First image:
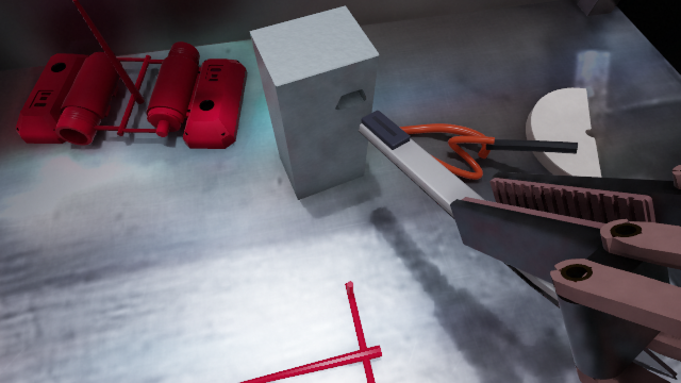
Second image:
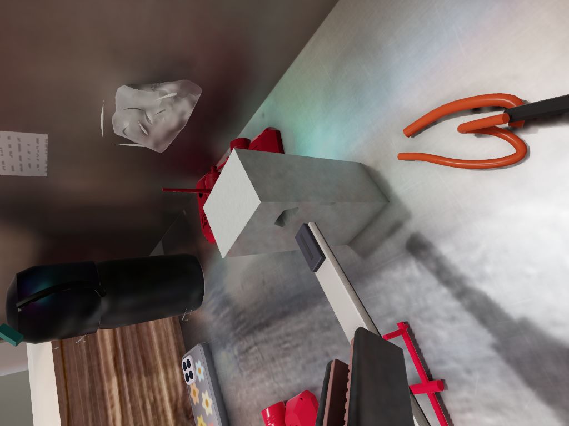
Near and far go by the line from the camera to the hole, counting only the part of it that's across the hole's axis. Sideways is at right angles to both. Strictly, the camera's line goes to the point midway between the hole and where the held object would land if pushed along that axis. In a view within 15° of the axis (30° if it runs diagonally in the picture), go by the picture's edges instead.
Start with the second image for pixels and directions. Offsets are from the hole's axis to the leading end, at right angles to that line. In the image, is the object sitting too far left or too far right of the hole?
Right

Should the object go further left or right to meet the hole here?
left

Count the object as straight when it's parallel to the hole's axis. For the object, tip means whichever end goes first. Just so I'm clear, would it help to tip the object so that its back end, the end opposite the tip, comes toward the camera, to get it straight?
No

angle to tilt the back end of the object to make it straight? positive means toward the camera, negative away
-15°

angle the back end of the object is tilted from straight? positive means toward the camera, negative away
+15°
